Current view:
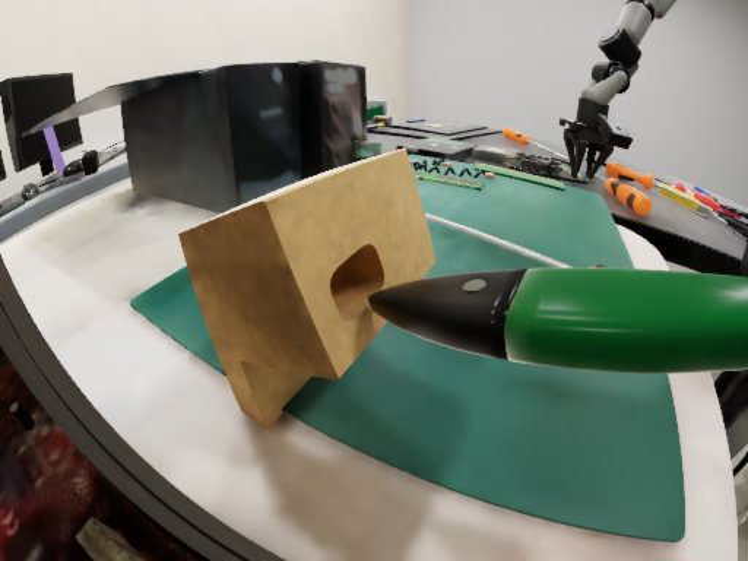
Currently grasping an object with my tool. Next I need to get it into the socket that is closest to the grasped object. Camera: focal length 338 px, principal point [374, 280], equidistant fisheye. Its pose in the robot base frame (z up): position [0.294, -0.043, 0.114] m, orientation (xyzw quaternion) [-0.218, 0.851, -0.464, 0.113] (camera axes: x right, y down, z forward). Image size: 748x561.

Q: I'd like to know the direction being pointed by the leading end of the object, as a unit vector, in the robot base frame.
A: [0.93, -0.13, -0.35]
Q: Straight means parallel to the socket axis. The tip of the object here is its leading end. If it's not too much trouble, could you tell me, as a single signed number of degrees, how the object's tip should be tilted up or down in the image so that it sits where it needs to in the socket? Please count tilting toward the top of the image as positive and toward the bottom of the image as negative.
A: -4°
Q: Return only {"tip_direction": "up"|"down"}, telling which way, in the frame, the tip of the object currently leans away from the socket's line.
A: {"tip_direction": "up"}
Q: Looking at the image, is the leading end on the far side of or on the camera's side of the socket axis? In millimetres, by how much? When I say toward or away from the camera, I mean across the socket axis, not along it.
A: far side, 2 mm
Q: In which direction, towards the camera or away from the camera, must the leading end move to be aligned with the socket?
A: towards
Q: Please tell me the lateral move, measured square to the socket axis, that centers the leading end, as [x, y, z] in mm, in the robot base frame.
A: [2.0, -0.7, 5.2]
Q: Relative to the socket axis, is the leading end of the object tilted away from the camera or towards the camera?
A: away
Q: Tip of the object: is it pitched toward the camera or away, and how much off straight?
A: Away, 6°
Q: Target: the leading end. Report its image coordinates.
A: [369, 301]
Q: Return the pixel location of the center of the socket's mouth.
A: [360, 280]
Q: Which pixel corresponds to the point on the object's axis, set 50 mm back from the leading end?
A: [583, 314]
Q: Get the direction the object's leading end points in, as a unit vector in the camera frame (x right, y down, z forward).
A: [-0.76, -0.02, 0.65]
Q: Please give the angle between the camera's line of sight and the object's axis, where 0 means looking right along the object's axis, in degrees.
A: 49°
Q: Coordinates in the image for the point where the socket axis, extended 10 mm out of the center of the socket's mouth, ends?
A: [395, 278]
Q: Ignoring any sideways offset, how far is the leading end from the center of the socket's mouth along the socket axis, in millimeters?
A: 1 mm
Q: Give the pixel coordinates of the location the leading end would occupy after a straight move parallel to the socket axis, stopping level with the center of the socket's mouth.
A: [365, 301]
